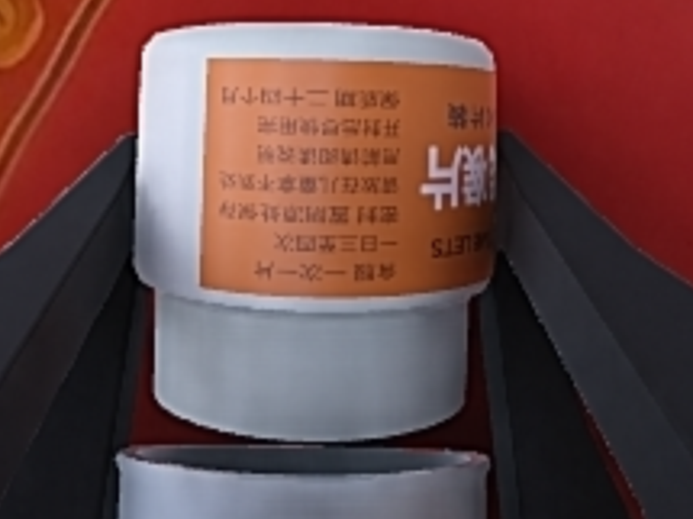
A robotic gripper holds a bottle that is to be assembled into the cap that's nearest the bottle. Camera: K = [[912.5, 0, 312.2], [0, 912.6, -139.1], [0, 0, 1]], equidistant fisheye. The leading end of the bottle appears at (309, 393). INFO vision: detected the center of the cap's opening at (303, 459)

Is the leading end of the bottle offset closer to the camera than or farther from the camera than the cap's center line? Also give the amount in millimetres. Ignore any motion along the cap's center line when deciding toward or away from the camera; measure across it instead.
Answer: Unclear from this view: probably between 5.0 mm closer and 14.0 mm farther. I'd look again from closer, or from another side.

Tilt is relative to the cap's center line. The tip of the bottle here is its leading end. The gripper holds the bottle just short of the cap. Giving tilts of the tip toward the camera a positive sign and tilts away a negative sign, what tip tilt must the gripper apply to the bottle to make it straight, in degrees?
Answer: +15°

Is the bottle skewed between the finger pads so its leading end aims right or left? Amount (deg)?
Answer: 0°

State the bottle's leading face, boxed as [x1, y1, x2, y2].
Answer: [155, 358, 464, 441]

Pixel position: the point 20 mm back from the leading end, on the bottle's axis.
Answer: (314, 230)

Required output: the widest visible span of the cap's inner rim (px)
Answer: 332

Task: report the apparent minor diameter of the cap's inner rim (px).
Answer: 28

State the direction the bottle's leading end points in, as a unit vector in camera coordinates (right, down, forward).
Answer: [-0.03, 0.95, -0.30]

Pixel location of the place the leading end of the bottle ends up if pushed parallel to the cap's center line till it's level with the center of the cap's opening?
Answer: (308, 458)

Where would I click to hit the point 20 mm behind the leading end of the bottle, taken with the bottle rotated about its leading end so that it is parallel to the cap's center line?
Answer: (312, 231)
